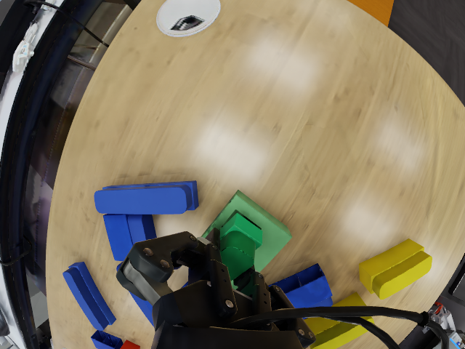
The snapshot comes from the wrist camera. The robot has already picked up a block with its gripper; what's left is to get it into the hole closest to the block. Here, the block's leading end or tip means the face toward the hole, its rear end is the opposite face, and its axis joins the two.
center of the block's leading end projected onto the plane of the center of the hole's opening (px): (230, 236)
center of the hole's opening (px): (229, 242)
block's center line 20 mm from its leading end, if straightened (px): (227, 249)
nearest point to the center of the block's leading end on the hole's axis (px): (228, 246)
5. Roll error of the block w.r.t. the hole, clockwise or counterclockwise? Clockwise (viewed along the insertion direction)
clockwise
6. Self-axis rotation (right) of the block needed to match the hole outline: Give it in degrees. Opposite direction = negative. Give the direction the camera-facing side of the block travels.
-2
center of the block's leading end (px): (229, 241)
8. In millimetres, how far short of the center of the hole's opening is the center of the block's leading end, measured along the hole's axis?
Hard to tell at this size: roughly 3 to 26 mm. A closer look would help.
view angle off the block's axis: 42°
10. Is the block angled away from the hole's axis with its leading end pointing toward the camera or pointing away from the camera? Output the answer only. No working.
toward
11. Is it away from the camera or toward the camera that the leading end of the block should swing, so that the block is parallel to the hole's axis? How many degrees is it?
18° away
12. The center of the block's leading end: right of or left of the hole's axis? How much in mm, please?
0.1 mm right
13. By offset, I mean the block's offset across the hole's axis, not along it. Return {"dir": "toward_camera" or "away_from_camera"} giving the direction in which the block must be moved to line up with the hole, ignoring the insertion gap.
{"dir": "away_from_camera"}
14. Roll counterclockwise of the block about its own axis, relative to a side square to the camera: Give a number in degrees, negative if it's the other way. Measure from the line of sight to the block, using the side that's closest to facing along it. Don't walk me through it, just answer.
-27
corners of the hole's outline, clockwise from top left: (235, 209), (261, 228), (223, 271), (199, 253)
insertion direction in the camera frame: [0.09, -0.08, 0.99]
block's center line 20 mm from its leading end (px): (226, 255)
